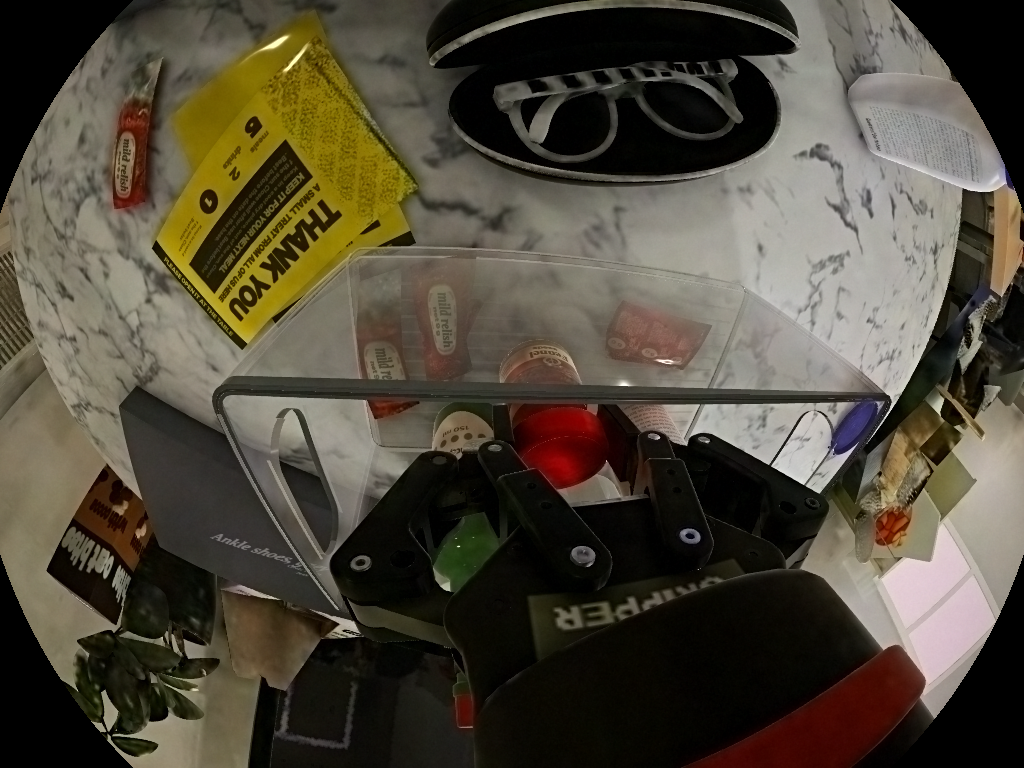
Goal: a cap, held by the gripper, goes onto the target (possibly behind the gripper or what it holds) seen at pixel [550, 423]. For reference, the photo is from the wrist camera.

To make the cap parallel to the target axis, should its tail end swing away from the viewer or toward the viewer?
toward
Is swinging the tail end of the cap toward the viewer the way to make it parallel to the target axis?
yes
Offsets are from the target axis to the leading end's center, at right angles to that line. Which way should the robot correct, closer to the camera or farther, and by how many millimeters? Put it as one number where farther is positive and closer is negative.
+8 mm
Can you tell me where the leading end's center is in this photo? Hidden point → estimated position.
(555, 441)
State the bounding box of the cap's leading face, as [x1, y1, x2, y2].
[506, 406, 603, 469]
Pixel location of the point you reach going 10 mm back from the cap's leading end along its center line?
(559, 459)
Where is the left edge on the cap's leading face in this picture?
(507, 453)
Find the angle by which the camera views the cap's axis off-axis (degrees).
53
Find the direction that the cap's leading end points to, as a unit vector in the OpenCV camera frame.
[-0.12, -0.67, 0.73]
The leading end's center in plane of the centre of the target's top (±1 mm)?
no
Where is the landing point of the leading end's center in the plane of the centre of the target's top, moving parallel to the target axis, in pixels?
(547, 412)
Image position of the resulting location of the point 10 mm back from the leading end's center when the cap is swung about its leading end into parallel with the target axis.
(559, 457)
